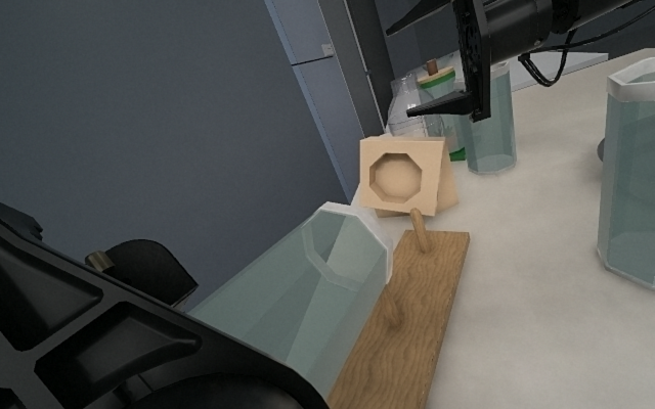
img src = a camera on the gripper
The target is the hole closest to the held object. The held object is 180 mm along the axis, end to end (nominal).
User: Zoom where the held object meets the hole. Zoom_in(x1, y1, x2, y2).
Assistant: zoom_in(180, 100, 460, 380)
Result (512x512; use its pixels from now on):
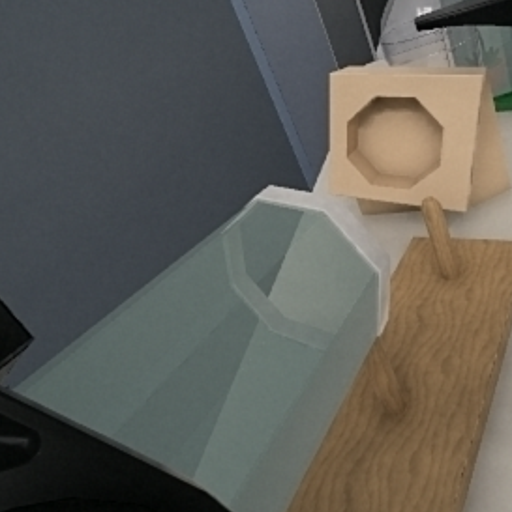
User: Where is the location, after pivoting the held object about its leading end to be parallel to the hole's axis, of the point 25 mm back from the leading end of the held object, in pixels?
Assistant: (284, 294)
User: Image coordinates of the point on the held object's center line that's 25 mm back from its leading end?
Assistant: (280, 297)
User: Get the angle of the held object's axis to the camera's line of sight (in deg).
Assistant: 45
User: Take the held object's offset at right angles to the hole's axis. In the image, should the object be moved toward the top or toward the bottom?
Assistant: Top
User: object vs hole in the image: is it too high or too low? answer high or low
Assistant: low
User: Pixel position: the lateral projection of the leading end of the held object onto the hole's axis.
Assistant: (295, 254)
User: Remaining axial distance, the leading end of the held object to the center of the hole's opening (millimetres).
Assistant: Hard to tell from this far: probably 173 to 214 mm. A closer look would help.
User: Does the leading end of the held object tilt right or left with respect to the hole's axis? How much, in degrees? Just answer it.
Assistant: 5° right
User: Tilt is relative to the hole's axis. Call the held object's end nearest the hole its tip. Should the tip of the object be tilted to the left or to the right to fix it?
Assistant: The tip should be tilted to the left.
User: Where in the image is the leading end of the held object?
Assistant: (307, 265)
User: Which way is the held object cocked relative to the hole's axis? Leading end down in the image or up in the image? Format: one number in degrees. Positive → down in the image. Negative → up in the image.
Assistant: -6
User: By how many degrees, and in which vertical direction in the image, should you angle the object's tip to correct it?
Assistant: 6° down
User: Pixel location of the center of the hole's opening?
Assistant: (392, 143)
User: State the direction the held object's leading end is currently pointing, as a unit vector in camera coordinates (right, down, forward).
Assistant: [0.52, -0.41, 0.75]
